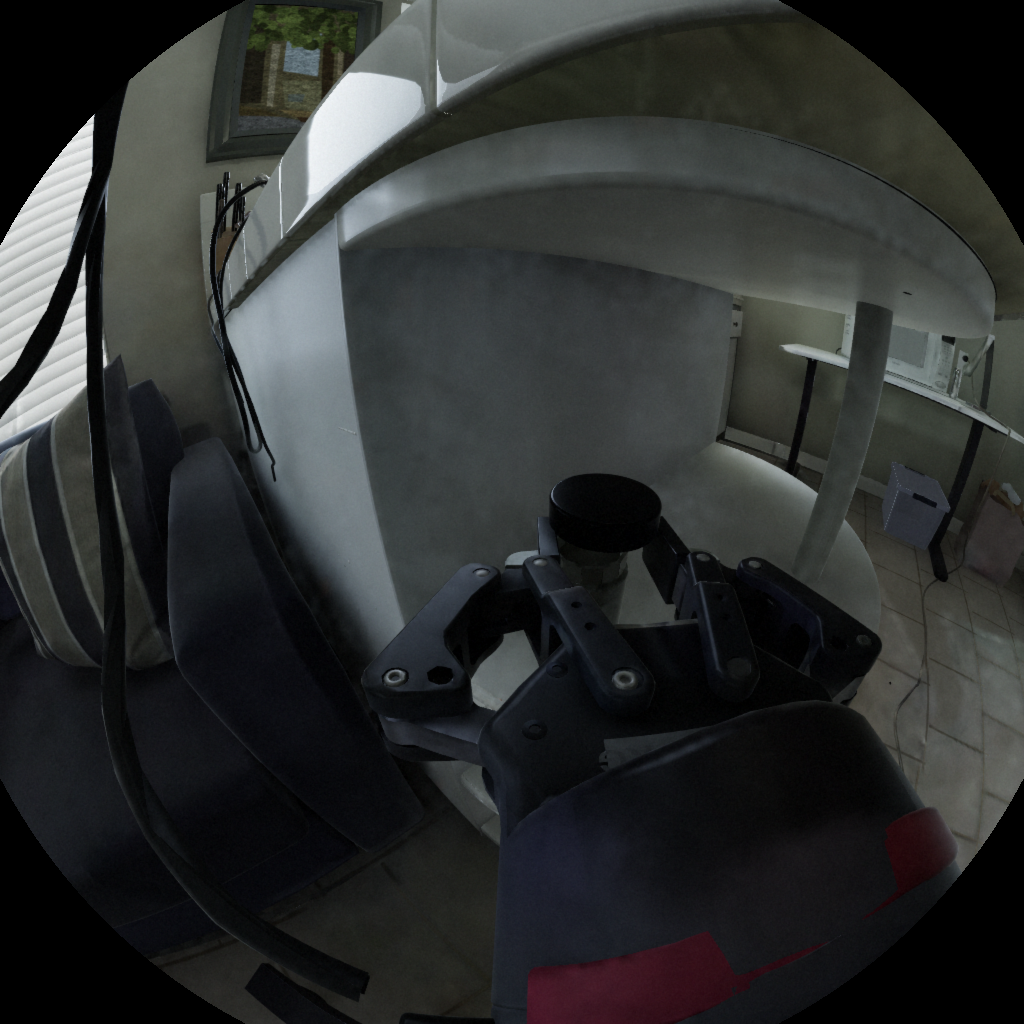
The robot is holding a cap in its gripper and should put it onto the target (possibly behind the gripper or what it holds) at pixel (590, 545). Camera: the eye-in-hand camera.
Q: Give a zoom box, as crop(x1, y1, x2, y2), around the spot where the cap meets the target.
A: crop(480, 480, 740, 740)
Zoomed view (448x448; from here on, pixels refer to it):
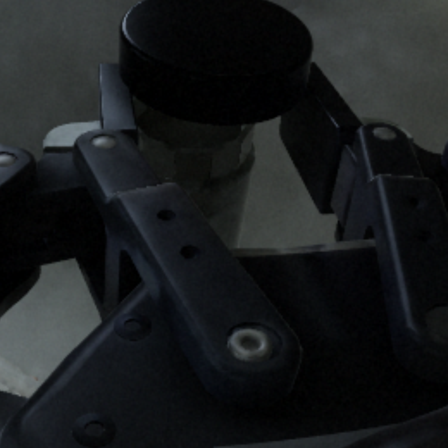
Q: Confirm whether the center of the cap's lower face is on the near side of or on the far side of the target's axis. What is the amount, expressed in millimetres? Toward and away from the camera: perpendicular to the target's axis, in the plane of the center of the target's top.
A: near side, 28 mm
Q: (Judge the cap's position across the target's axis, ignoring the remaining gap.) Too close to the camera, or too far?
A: Too close.
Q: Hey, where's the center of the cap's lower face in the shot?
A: (213, 71)
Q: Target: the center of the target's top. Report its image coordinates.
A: (190, 112)
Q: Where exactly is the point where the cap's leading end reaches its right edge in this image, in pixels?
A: (306, 80)
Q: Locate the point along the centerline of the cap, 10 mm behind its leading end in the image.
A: (217, 34)
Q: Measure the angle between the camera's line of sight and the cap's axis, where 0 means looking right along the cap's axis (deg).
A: 60 degrees
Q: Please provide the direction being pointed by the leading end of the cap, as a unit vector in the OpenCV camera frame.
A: [0.02, 0.87, 0.49]
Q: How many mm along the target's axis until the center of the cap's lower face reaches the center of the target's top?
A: 32 mm
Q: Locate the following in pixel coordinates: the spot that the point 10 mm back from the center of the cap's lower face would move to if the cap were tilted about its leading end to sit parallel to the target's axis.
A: (216, 34)
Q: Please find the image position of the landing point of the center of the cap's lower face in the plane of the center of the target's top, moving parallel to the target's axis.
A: (201, 174)
